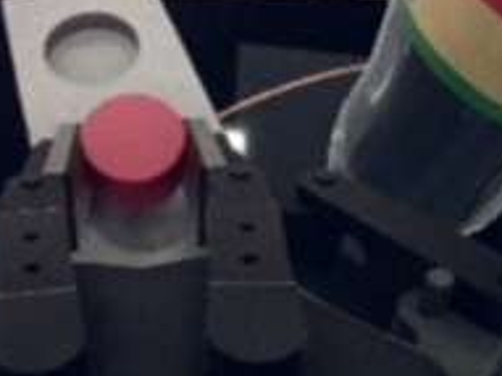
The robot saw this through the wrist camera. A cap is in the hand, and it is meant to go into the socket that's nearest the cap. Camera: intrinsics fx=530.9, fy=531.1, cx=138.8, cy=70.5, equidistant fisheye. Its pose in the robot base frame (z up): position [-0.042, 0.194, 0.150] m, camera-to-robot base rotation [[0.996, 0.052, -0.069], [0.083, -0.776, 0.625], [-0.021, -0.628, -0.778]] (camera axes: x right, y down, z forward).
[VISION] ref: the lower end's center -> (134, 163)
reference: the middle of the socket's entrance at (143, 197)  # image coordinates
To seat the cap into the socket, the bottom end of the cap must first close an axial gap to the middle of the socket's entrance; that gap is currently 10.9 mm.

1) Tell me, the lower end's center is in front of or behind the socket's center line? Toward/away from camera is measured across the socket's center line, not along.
behind

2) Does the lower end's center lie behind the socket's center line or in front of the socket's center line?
behind

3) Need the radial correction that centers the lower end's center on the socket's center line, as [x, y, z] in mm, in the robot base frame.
[3.1, -5.5, 0.0]

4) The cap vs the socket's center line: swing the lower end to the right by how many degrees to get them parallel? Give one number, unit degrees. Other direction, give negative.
1

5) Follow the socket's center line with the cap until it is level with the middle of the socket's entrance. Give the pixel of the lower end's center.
(135, 180)

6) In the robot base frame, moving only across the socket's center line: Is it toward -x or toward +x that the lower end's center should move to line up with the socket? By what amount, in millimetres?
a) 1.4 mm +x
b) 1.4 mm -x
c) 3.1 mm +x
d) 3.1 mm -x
c

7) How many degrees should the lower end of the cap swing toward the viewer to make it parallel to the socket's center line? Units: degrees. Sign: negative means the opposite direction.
1

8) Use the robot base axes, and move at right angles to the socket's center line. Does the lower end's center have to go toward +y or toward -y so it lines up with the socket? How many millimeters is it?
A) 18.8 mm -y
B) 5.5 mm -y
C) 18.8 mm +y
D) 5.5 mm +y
B

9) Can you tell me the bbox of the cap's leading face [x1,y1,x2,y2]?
[82, 119, 186, 211]

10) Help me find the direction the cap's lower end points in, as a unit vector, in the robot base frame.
[-0.01, 0.02, -1.00]

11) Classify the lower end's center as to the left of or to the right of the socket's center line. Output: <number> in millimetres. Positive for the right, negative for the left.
-2.4

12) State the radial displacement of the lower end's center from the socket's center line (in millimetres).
6.3 mm
